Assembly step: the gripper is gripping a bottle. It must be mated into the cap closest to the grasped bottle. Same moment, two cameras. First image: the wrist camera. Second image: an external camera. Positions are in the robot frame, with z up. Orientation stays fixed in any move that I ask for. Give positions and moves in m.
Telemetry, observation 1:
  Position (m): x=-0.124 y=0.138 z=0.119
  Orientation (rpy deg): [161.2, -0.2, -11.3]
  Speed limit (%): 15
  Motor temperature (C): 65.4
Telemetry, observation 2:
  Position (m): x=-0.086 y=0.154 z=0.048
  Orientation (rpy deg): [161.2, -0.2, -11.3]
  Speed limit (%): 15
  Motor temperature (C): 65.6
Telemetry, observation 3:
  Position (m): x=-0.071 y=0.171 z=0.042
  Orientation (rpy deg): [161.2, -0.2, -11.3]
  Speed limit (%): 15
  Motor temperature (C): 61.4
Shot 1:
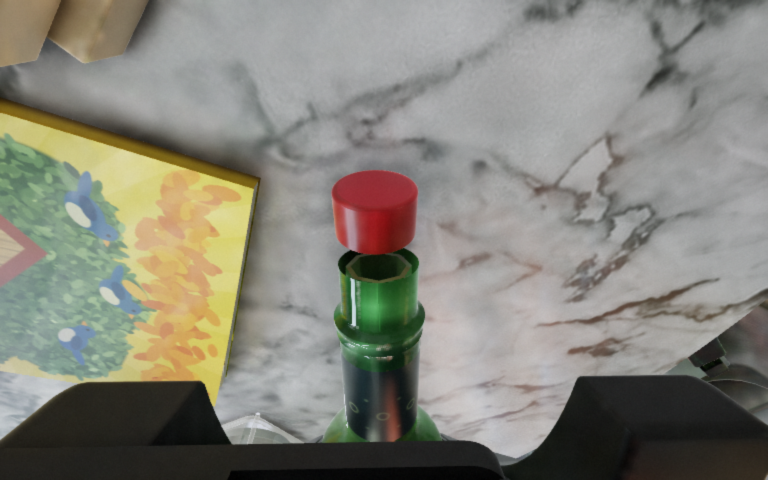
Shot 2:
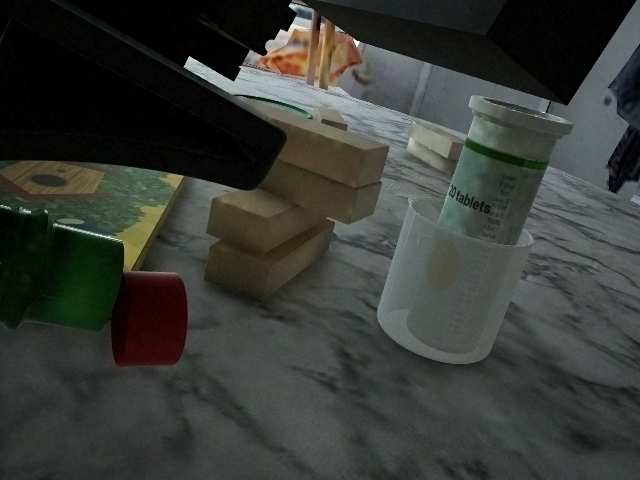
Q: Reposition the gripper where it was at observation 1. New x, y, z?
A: x=-0.124 y=0.138 z=0.119
